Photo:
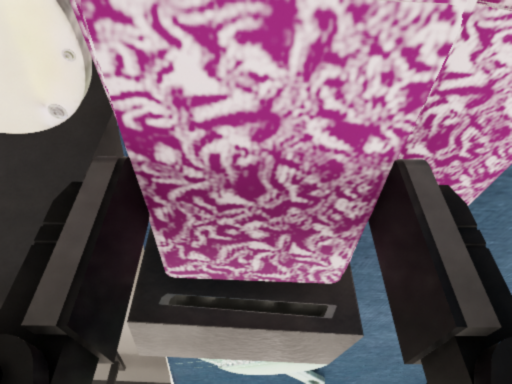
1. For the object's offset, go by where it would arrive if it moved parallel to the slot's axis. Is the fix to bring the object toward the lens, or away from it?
Toward the lens, 2 mm.
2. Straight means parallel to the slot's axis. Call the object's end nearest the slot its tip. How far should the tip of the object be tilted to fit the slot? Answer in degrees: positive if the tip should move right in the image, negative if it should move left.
-8°
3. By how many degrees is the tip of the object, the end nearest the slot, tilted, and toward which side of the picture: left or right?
8° to the right
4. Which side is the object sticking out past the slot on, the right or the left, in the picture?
left
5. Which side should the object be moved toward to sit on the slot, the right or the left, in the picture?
right
